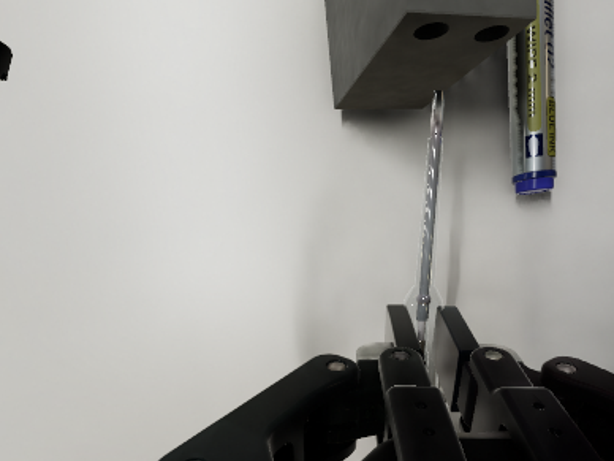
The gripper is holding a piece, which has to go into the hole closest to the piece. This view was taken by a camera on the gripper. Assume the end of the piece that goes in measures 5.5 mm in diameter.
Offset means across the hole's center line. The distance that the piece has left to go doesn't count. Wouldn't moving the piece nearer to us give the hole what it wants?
Yes
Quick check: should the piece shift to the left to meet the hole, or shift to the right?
It should shift to the left.
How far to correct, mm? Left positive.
1.6 mm
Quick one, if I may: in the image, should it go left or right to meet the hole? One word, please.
left
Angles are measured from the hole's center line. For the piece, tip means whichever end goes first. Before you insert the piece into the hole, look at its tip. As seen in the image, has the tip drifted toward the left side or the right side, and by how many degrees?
The right side, 8 degrees
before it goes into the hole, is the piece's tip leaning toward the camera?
yes
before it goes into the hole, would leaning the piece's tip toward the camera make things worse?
yes
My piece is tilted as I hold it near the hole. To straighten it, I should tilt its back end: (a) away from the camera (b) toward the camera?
b
